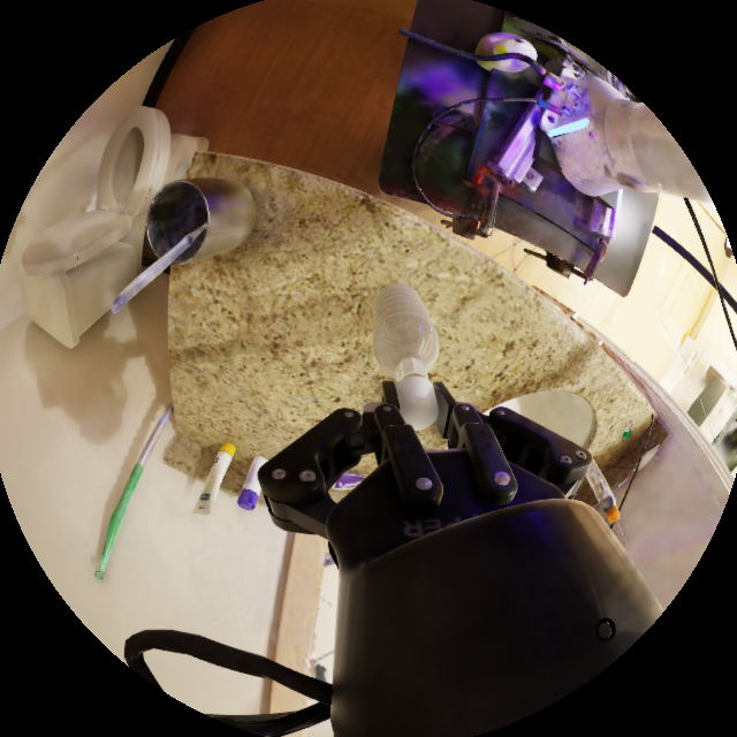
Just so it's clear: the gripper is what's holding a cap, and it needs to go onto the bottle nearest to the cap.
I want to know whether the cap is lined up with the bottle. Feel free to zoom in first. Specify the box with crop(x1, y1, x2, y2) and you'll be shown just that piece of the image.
crop(350, 350, 470, 470)
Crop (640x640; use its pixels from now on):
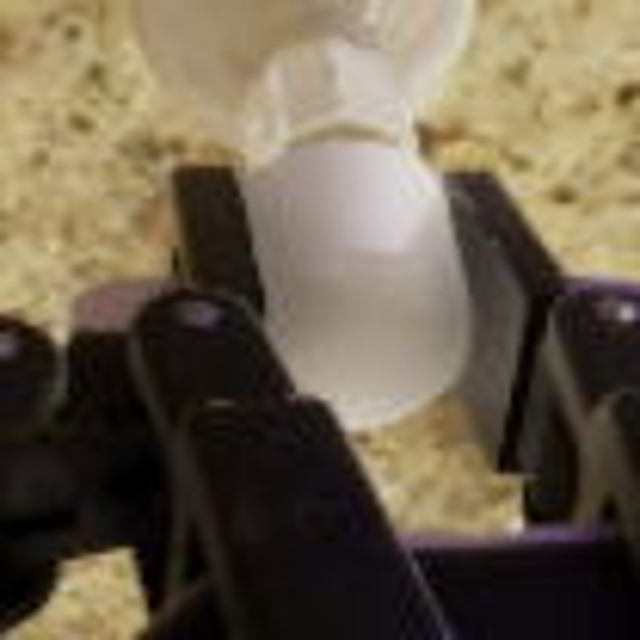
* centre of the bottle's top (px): [340, 184]
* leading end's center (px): [333, 226]
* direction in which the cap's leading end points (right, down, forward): [-0.01, -0.64, 0.76]
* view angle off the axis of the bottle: 38 degrees
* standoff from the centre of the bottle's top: 14 mm
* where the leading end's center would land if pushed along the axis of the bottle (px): [321, 159]

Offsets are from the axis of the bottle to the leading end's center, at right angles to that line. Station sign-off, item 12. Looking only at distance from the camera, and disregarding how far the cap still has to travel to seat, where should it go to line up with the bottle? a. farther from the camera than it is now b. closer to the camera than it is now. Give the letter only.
a

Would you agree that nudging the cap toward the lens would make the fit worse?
Yes

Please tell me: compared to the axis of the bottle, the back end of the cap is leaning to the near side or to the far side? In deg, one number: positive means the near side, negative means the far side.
-7

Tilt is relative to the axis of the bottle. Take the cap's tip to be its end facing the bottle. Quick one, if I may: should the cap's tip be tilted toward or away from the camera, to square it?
Away

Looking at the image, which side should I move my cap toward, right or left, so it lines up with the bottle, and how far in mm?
Right, 2 mm

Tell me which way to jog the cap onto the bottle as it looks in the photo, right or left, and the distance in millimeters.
Right, 2 millimeters
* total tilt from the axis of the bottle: 7 degrees
